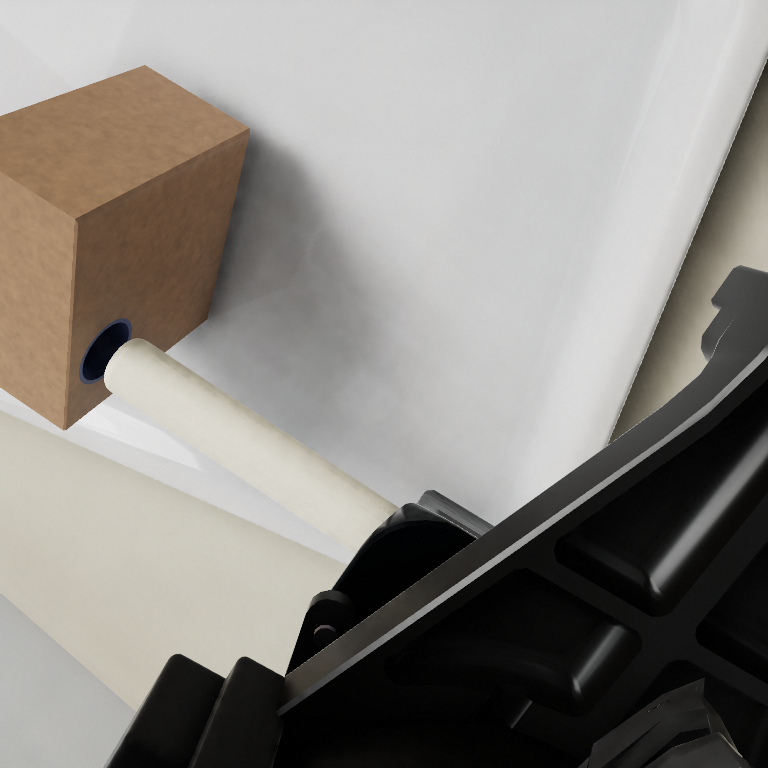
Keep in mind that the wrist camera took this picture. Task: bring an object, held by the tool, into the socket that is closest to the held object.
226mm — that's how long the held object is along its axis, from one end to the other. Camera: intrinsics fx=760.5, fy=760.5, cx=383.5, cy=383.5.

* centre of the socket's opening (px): [106, 351]
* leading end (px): [119, 359]
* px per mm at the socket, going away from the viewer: 1.9
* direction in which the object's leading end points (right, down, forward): [-0.84, -0.55, 0.04]
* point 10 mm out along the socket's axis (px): [140, 374]
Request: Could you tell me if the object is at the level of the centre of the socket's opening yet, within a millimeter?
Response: no
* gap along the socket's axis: 0.6 cm
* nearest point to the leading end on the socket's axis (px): [126, 364]
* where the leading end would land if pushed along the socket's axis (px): [98, 345]
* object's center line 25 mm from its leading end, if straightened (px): [208, 418]
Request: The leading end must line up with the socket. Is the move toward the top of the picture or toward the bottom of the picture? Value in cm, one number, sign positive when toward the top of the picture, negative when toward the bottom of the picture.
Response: 0.0
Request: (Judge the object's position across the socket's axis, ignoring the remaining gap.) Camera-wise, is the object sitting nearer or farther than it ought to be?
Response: nearer
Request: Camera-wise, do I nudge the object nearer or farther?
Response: farther
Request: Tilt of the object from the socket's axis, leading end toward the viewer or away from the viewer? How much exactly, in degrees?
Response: toward, 5°
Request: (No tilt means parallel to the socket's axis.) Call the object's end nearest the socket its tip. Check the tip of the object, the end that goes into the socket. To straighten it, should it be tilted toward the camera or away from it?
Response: Away from it
